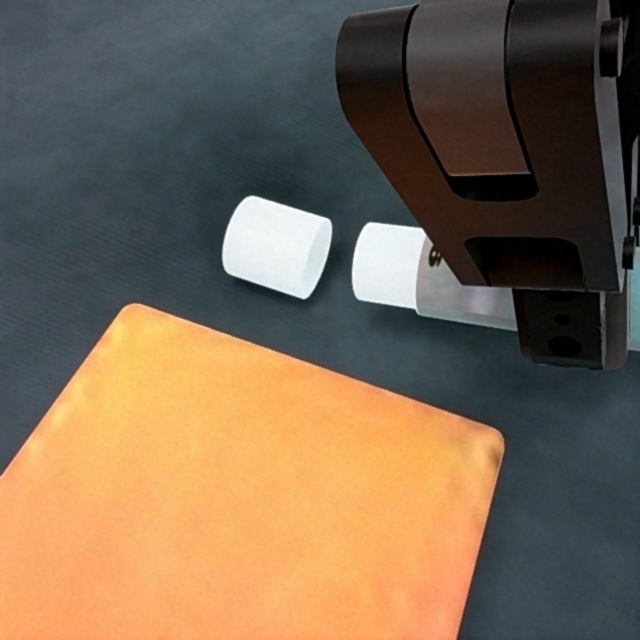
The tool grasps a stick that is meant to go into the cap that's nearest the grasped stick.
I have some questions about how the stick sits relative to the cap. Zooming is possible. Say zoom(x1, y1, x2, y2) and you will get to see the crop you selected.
zoom(280, 130, 530, 380)
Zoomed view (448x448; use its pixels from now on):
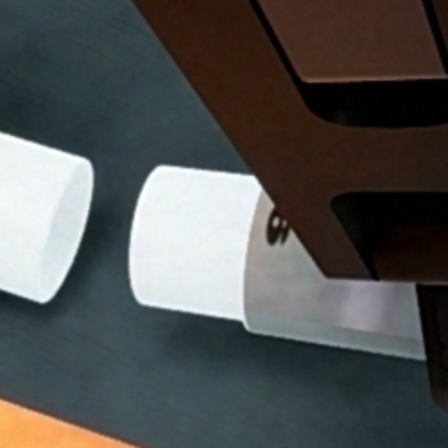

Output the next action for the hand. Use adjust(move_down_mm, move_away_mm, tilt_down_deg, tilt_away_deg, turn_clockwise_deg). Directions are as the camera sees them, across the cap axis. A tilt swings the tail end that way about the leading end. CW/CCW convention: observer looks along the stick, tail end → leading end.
adjust(3.5, 11.9, 9, 9, 0)
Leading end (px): [153, 235]
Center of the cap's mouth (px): [65, 232]
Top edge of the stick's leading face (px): [164, 166]
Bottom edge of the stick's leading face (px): [142, 304]
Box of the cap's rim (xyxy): [40, 169, 89, 294]
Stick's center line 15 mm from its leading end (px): [253, 249]
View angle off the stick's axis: 72.0°
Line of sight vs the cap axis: 76.4°
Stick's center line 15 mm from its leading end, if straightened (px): [252, 266]
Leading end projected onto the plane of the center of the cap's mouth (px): [54, 204]
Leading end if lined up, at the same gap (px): [158, 261]
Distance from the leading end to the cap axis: 12 mm
